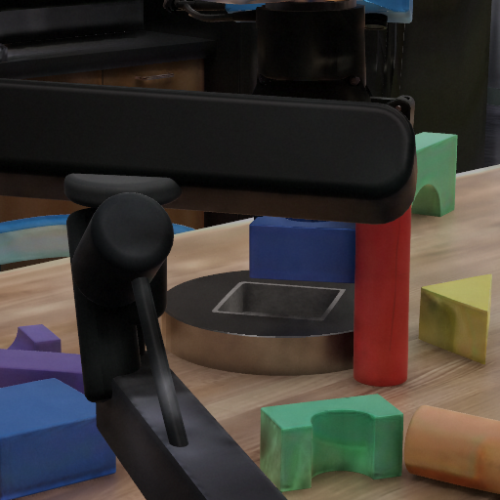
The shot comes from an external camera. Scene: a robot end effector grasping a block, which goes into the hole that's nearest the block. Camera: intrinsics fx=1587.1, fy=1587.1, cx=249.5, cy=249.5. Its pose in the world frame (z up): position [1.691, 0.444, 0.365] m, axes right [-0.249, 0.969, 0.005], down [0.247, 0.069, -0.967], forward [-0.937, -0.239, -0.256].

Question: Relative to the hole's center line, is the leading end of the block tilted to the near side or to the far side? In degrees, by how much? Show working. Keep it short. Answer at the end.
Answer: If it were straight, the block would be seen about 74° from end-on
It's seen about 77° from end-on
Its top leans 77 - 74 = 3° to the far side, so its leading end points to the near side
=> Near side, 3 deg
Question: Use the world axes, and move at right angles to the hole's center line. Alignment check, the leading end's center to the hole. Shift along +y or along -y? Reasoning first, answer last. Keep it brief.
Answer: Move right ≈ -22.9 mm, along [-0.22, 0.98, 0.00]
Move to the far side ≈ 39.7 mm, along [-0.98, -0.22, 0.00]
y: -22.9 × 0.98 + 39.7 × -0.22 = -31.2 mm
=> -y
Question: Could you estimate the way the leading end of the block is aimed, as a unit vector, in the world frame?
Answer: [0.04, 0.02, -1.00]
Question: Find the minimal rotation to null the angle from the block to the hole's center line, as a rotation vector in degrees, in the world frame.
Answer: [-1, 2, 0]
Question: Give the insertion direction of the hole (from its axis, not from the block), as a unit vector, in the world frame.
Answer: [0.00, 0.00, -1.00]
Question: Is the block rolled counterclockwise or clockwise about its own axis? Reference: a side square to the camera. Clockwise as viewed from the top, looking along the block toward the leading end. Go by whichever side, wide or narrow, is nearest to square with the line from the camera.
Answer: Clockwise
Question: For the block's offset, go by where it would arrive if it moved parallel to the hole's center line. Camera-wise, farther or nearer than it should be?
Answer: Nearer
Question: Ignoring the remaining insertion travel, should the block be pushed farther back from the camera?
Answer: Yes.
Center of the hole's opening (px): (279, 300)
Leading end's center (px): (311, 269)
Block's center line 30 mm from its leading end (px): (312, 227)
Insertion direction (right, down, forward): [-0.01, 0.97, 0.26]
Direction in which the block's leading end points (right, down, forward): [0.00, 0.98, 0.21]
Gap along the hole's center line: 35.2 mm
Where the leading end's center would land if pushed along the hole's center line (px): (311, 316)
